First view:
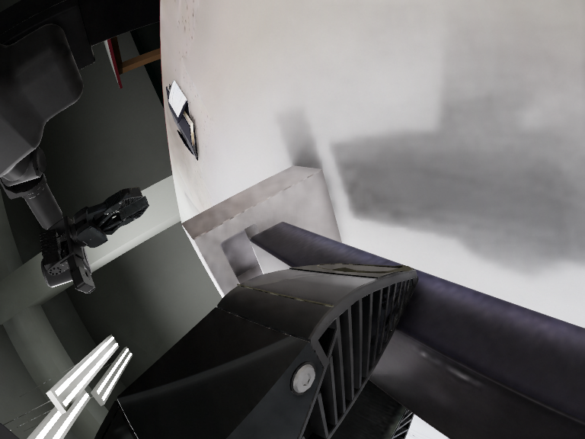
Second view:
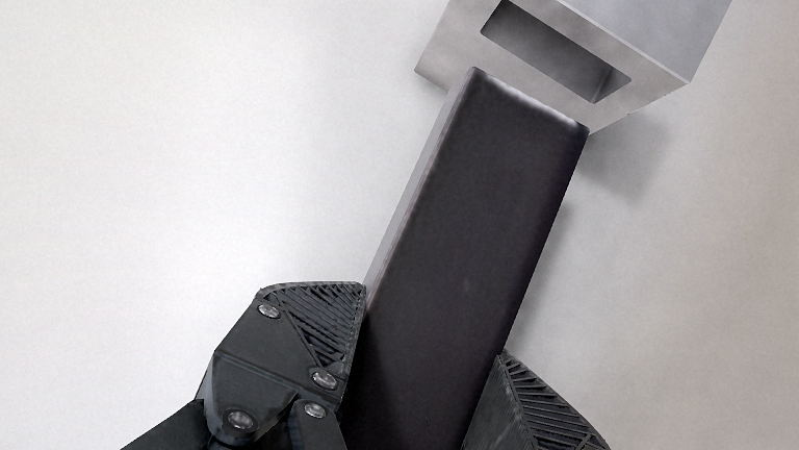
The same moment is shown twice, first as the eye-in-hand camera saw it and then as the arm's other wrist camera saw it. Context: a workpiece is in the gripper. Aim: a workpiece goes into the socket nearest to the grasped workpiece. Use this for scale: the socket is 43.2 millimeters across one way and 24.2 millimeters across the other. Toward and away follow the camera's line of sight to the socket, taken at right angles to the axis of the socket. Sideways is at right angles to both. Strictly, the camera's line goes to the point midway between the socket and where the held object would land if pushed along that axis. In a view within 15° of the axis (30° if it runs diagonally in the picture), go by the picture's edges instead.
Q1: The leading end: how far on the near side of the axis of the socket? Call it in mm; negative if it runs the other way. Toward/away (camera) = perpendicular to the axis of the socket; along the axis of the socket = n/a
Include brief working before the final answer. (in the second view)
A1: The second view: leading end at (518, 106), socket at (551, 54)
The first view: leading end at (277, 260), socket at (251, 263)
Let g be the gap along the axis, d the offset away from the second view's camera, and s the offset to the right in the second view
s ≈ -1.2 mm
In the second view it looks 17.9 mm out along the axis: 0.87 g + 0.49 d = 17.9
In the first view it looks -10.7 mm across the axis (down is positive): -0.98 d - 0.19 s = -10.7
Solving: g = 14.3 mm, d = 11.2 mm
Answer: -11.2
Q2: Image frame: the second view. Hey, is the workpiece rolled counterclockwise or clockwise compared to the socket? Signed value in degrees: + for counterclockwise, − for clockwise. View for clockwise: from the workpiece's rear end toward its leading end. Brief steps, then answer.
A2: Across its leading end, its midline runs from (460, 75) to (574, 136)
Matched to the socket, that would run from (459, 77) to (576, 135)
So it's rolled about 3° clockwise
Answer: -3
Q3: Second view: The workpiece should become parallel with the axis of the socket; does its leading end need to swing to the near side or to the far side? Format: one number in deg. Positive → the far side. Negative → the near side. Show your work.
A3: If it were straight, the workpiece would be seen about 66° from end-on
It's seen about 66° from end-on
Its rear end leans 66 - 66 = 0°
Answer: 0
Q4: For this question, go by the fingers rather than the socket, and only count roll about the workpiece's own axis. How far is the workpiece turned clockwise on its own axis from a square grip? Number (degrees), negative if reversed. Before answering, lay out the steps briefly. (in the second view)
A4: Across its leading end, its midline runs from (460, 75) to (574, 136)
Square in the fingers, that would run from (459, 77) to (577, 135)
So it's rolled about 5° clockwise
Answer: 5
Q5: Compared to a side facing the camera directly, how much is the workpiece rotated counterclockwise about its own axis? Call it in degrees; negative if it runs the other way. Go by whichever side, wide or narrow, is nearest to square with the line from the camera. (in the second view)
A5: -15
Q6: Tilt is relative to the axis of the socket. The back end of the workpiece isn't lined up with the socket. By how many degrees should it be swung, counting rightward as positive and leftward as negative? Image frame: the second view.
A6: -6°
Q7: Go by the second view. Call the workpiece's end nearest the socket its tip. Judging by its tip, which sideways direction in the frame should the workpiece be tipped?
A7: Right
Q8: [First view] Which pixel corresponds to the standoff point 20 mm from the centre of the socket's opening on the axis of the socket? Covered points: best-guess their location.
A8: (266, 276)
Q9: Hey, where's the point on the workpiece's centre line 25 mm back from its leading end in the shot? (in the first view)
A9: (299, 275)
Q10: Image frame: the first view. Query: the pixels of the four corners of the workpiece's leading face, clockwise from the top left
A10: (247, 237), (282, 220), (303, 280), (273, 298)
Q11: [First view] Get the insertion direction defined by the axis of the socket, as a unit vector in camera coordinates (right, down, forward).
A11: [-0.53, -0.22, 0.82]
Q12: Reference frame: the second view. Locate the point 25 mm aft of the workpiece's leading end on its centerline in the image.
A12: (488, 178)
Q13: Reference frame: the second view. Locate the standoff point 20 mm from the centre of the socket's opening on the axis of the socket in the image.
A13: (521, 110)
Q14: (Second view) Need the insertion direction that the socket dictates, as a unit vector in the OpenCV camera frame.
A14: [0.49, -0.86, 0.15]
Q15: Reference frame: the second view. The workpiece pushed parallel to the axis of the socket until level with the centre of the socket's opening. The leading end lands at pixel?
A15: (539, 69)
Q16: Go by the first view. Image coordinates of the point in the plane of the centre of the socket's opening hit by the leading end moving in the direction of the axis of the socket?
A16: (266, 252)
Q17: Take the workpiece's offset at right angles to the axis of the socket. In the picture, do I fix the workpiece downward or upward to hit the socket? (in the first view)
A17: Fix it downward in the picture.
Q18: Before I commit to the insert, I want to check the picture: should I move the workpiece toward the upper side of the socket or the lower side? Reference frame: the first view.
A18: Move it toward the lower side in the picture.
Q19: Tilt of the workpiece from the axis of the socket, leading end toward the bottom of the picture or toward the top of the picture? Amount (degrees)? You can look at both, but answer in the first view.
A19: down, 1 deg
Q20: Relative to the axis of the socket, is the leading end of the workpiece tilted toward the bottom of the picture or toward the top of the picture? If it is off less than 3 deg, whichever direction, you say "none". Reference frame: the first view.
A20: none
